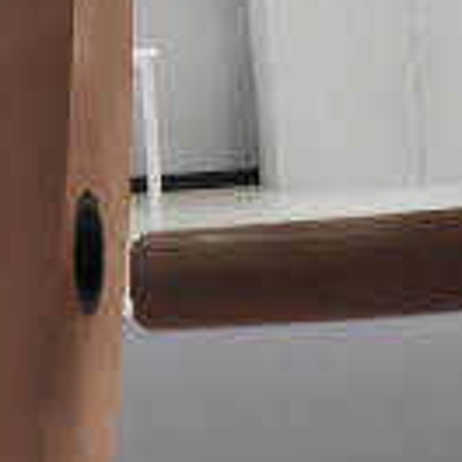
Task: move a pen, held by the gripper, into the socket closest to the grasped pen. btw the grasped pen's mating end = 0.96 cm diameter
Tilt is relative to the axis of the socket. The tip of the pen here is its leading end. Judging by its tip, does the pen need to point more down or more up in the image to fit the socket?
up
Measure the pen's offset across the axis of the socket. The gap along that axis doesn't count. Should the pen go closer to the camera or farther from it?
Farther
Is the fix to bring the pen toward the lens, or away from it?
Away from the lens, 4.0 mm.
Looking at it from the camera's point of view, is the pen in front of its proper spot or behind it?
front
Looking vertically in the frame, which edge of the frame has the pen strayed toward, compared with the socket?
The bottom edge
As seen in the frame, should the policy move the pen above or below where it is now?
Above
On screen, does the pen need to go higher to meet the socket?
Yes
